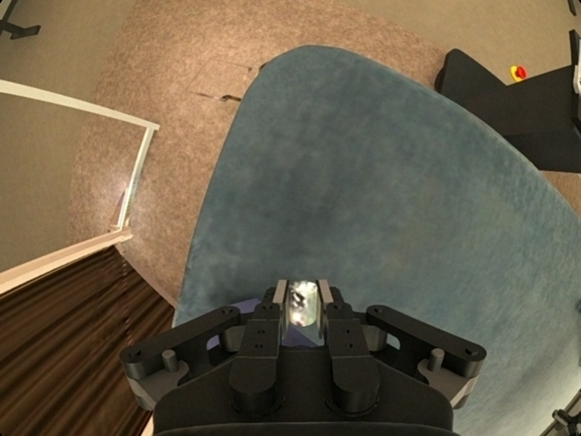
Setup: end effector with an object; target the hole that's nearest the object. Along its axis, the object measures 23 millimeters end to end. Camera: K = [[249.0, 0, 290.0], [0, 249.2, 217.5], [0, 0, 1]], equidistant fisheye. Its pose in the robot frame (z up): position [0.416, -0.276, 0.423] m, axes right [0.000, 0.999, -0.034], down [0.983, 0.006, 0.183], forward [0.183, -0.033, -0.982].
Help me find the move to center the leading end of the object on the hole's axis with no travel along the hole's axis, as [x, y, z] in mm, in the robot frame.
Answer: [0.1, 2.1, -0.8]

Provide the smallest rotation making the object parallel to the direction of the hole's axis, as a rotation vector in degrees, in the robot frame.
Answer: [0, -5, -4]

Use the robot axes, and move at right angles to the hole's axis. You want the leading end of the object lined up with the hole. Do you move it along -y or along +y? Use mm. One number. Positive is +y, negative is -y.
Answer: 2.1

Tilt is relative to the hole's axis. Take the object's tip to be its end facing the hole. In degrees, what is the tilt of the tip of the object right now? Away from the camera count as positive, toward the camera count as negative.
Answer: +5°

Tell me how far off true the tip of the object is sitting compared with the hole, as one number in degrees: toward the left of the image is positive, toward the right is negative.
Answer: -4°

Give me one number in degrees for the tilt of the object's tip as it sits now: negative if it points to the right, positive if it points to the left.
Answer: -4°

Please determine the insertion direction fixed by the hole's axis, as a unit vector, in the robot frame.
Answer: [1.00, -0.06, 0.00]

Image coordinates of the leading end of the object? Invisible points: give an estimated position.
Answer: (302, 317)

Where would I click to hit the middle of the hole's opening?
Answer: (302, 353)

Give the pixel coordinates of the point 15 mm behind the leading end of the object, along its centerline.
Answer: (302, 298)

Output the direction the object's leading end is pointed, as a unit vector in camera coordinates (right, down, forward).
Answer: [0.01, 0.96, 0.27]

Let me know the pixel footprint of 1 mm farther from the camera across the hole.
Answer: 0.9

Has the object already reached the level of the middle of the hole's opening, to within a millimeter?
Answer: No

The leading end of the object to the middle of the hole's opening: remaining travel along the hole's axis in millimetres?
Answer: 30.6 mm

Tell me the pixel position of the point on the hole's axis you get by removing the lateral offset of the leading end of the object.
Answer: (306, 317)

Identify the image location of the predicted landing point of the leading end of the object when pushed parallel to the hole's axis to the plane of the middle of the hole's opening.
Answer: (298, 353)

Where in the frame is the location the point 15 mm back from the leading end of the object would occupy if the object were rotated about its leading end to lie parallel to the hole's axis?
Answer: (304, 297)
